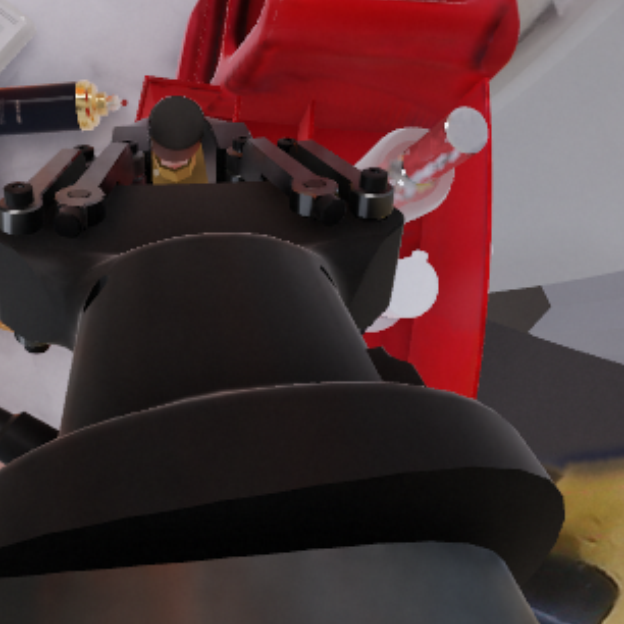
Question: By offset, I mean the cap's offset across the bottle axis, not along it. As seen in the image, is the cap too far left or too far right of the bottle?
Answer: Too far right
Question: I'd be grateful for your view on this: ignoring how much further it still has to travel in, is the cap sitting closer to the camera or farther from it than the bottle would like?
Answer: farther
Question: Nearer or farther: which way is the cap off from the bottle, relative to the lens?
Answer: Farther
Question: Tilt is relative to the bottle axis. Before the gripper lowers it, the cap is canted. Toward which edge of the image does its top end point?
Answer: Right
